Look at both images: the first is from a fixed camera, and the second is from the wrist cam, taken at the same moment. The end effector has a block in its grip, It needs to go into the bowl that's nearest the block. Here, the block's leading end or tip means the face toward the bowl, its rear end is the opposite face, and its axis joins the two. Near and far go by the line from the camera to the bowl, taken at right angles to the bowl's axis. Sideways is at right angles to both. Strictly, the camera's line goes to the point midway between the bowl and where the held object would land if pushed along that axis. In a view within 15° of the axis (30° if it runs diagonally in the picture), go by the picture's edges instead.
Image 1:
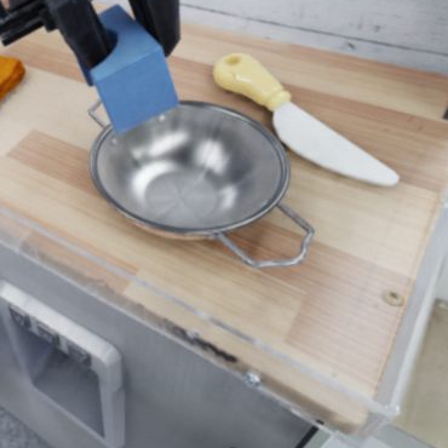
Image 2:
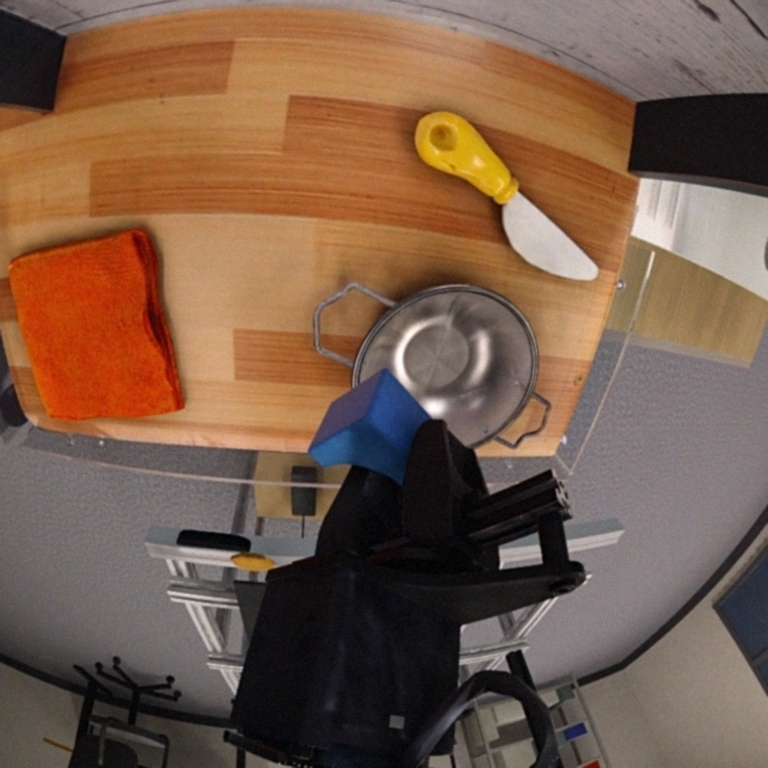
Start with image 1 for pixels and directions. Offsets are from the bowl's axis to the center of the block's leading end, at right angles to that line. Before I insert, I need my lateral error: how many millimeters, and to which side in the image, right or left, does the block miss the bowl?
29 mm, left

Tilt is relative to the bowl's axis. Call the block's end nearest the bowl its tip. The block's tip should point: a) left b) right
a

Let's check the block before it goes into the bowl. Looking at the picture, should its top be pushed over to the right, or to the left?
Right

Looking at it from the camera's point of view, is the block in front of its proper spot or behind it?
behind

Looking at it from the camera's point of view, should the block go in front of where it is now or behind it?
front
